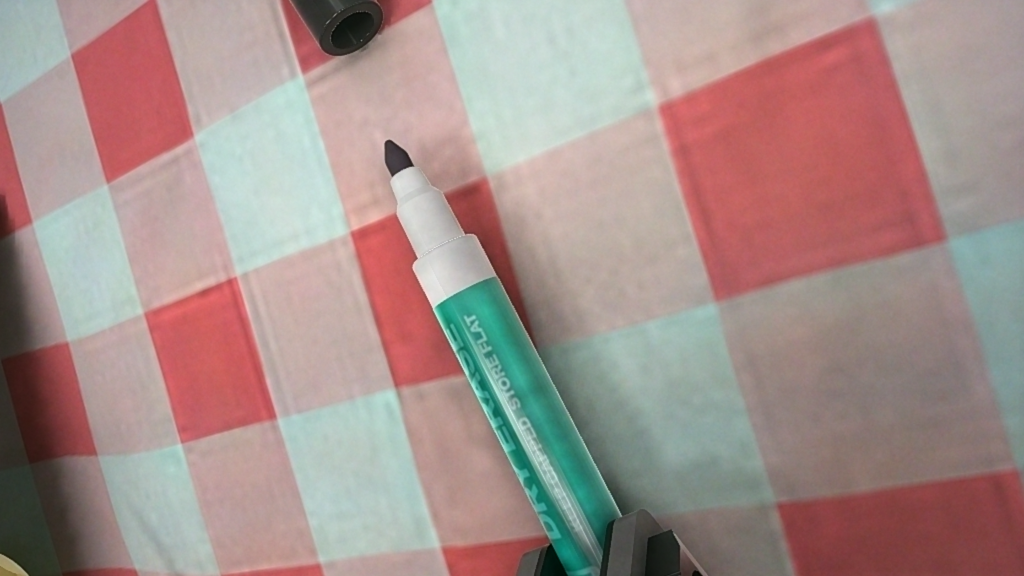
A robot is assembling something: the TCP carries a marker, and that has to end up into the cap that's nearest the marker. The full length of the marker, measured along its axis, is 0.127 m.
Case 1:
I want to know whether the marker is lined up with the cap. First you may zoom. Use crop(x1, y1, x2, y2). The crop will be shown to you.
crop(120, 0, 450, 330)
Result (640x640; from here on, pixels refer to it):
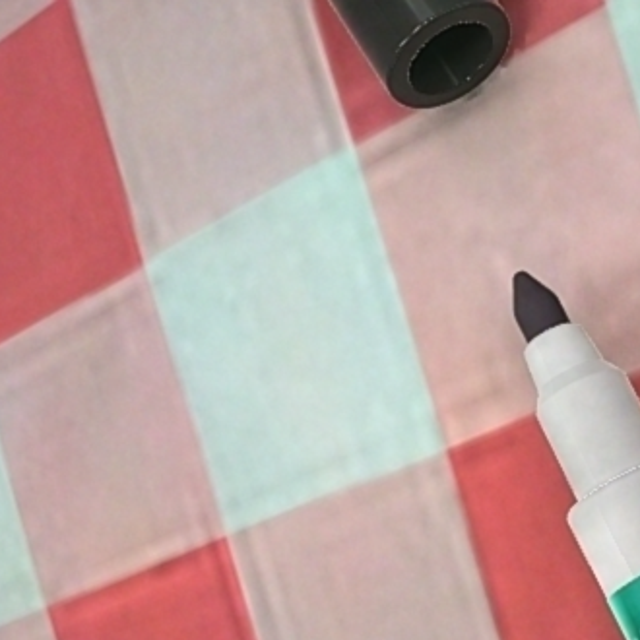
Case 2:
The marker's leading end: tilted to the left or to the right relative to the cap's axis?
right
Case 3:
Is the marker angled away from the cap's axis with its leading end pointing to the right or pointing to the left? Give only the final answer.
right
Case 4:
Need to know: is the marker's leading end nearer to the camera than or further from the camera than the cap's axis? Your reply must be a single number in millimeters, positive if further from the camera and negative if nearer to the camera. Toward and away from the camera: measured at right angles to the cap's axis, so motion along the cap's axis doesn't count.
-5.4
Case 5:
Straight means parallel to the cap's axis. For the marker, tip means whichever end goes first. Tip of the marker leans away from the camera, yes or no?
No
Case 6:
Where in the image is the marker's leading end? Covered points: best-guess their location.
x=518, y=273
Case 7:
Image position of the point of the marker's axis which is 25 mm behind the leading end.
x=622, y=475
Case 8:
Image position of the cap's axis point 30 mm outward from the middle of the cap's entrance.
x=592, y=259
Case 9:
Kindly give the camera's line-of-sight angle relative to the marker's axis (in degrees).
70°
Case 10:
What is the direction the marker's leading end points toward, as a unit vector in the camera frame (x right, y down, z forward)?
[-0.46, -0.88, 0.10]
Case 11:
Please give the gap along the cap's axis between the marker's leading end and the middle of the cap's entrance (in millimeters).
28.7 mm
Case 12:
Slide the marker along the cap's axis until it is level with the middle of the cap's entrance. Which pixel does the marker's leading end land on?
x=381, y=74
